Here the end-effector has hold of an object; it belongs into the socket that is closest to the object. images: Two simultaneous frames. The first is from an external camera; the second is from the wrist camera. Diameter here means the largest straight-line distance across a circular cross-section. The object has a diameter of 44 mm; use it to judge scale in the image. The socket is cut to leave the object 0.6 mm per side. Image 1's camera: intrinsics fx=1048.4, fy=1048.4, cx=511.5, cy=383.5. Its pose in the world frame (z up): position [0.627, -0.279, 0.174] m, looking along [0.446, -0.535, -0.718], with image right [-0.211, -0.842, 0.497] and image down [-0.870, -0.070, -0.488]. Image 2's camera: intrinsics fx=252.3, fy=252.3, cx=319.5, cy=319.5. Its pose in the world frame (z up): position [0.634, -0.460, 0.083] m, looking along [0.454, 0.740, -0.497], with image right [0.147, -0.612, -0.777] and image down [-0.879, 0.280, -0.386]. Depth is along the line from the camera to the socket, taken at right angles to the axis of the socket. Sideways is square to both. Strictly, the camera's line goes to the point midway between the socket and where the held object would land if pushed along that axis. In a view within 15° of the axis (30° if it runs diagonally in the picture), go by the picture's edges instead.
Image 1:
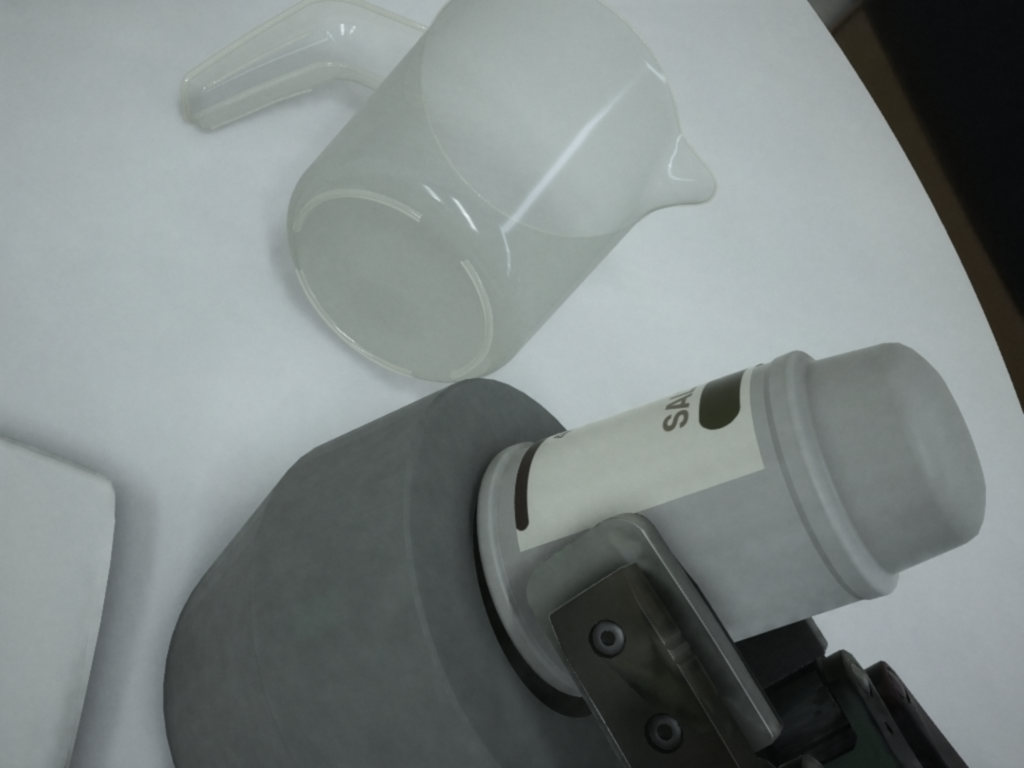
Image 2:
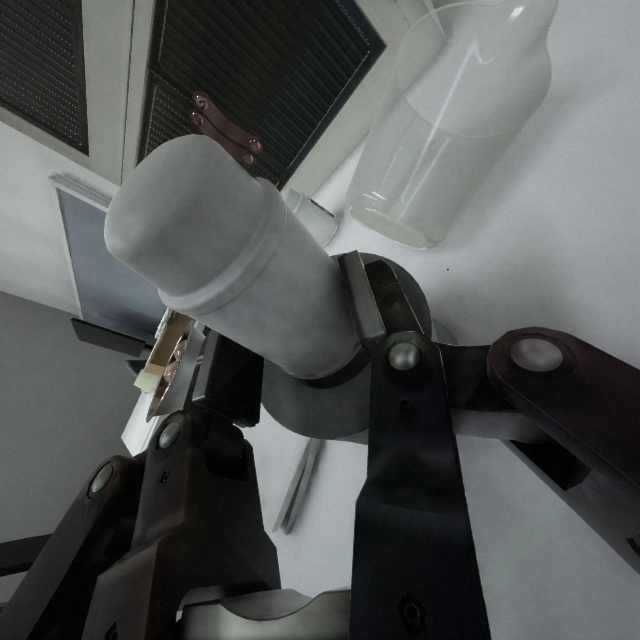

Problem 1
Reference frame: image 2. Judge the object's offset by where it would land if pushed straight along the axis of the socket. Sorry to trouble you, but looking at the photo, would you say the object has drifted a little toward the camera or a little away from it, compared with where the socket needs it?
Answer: away
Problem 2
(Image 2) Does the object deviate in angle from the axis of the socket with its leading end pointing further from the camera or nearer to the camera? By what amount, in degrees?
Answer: 1° further
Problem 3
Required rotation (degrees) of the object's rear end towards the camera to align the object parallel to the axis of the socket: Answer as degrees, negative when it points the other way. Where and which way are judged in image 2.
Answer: -1
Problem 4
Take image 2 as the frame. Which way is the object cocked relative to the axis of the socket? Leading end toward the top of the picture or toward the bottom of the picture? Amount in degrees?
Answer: 0°
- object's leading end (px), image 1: (549, 568)
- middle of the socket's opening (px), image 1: (551, 584)
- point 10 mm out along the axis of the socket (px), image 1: (600, 568)
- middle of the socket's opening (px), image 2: (325, 331)
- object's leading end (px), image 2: (317, 325)
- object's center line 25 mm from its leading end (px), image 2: (281, 295)
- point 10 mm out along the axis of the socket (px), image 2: (313, 321)
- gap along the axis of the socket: 2.0 mm
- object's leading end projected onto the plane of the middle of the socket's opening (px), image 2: (319, 327)
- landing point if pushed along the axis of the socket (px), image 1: (540, 571)
